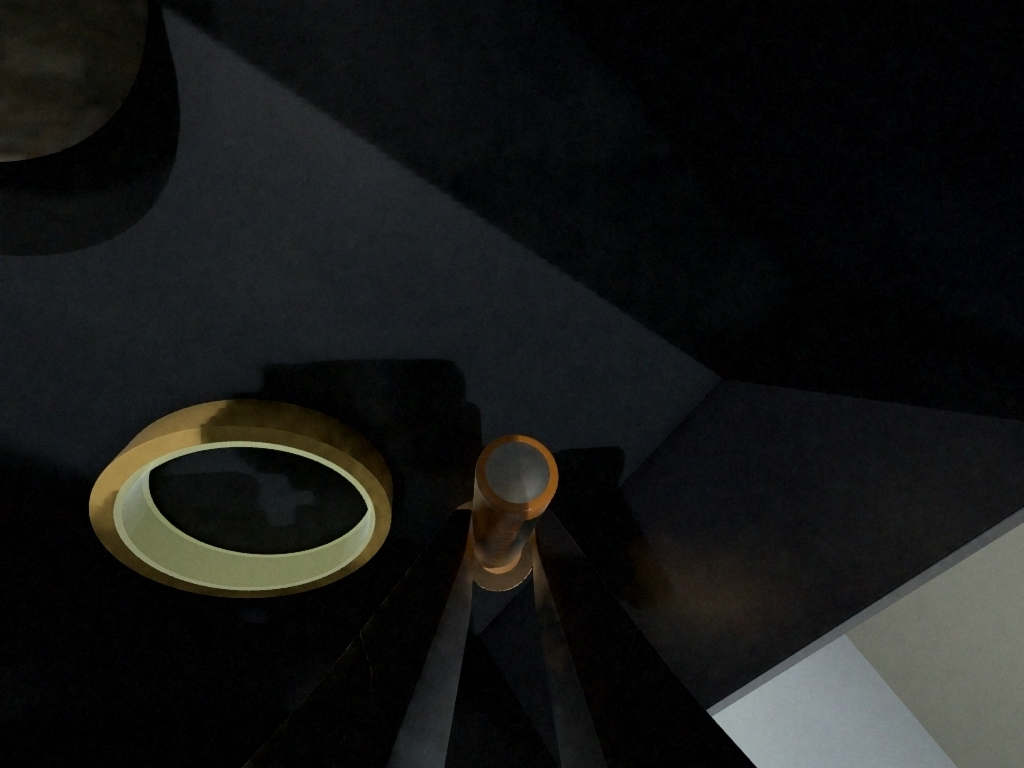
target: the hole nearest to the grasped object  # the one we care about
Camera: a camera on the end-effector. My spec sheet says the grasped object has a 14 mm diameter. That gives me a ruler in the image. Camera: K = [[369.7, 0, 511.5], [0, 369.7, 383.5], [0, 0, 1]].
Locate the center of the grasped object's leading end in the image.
(495, 541)
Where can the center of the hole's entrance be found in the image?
(498, 547)
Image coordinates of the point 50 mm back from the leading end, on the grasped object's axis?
(517, 471)
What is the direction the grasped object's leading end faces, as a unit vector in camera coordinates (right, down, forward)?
[-0.11, 0.58, 0.81]
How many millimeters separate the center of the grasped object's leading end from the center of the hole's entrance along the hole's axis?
Unclear from nearly end-on: roughly 14 to 28 mm. A look from the side would help.
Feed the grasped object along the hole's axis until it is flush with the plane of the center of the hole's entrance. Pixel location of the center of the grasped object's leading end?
(490, 541)
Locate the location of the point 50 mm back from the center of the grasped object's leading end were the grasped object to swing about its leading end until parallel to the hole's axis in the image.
(527, 536)
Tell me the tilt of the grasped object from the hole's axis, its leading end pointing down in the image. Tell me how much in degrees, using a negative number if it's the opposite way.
11.6
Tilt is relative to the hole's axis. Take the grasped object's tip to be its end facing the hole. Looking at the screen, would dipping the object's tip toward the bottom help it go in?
No
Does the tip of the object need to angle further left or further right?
Further left
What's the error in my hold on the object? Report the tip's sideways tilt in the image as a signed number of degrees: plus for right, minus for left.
1.5°
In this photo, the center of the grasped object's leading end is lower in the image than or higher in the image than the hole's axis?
Higher
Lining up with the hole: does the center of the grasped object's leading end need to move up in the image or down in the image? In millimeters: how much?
Down, 2 mm
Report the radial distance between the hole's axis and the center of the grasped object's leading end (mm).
3 mm
